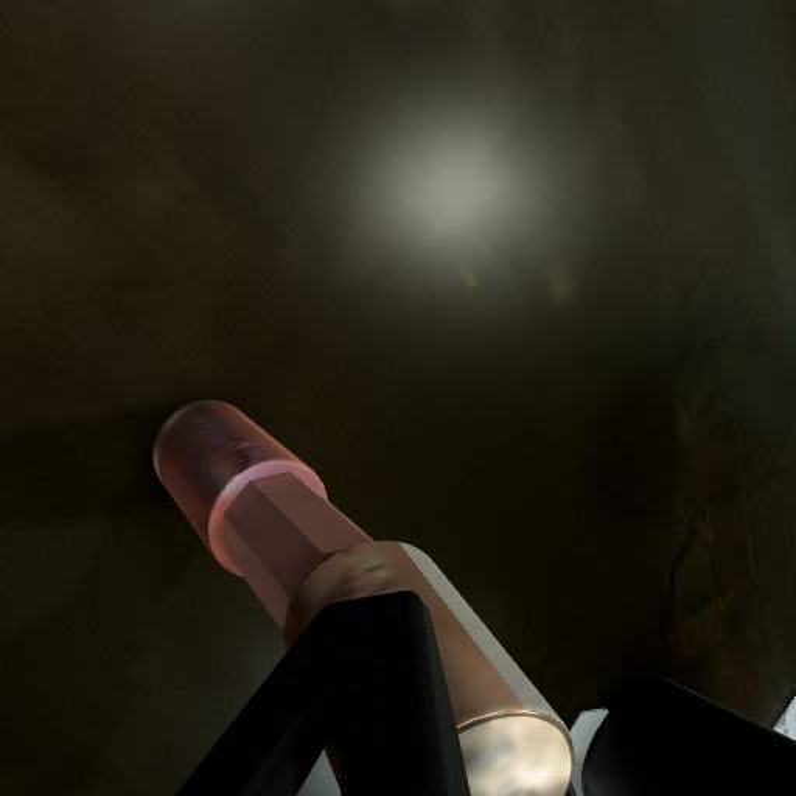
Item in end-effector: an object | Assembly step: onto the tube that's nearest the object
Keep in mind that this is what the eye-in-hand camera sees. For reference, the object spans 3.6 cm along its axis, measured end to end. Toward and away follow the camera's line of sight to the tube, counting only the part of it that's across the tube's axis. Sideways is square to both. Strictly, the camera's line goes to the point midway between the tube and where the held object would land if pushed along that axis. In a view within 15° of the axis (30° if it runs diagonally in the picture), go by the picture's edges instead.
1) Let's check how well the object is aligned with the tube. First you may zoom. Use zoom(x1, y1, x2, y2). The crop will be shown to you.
zoom(210, 490, 500, 780)
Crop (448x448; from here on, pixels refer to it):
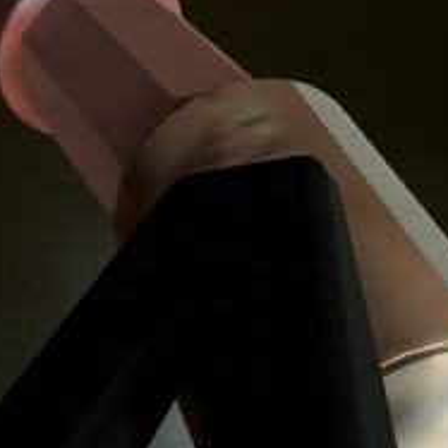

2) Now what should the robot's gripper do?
Tilt the object's tail end 9° right, pivoting on its leading end. Then guide it straight on.
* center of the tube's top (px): (213, 173)
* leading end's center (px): (239, 190)
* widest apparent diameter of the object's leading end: 267 px
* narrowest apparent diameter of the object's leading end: 198 px
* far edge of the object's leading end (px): (303, 259)
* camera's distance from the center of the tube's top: 11.7 cm
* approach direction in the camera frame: [-0.52, -0.26, 0.82]
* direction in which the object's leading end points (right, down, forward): [-0.39, -0.34, 0.86]
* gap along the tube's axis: 4.4 mm
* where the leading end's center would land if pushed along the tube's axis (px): (218, 169)
